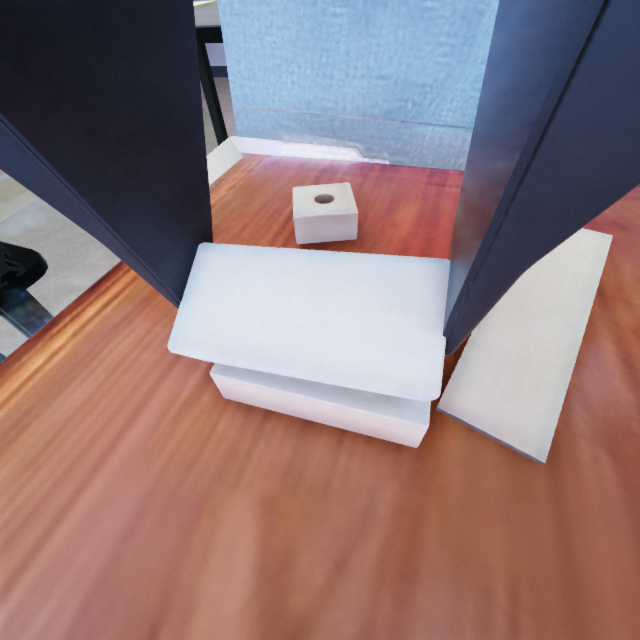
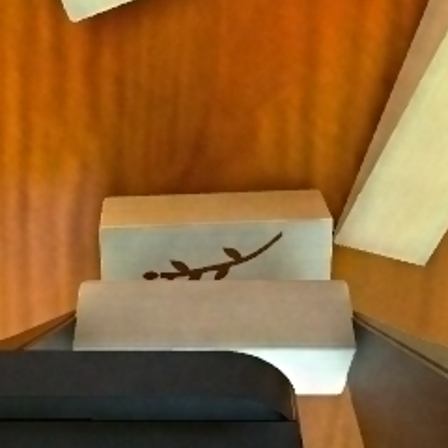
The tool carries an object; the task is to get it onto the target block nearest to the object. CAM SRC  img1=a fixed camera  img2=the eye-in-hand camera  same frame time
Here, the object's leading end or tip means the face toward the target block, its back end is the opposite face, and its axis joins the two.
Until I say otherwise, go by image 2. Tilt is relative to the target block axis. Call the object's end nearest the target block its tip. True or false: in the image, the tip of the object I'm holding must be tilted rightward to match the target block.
False
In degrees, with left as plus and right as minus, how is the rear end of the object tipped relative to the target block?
+6°
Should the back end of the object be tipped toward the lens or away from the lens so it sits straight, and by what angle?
Toward the lens, 27°
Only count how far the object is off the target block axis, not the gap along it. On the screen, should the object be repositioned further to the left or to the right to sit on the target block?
It should be repositioned further to the right.
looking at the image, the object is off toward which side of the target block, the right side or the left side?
the left side
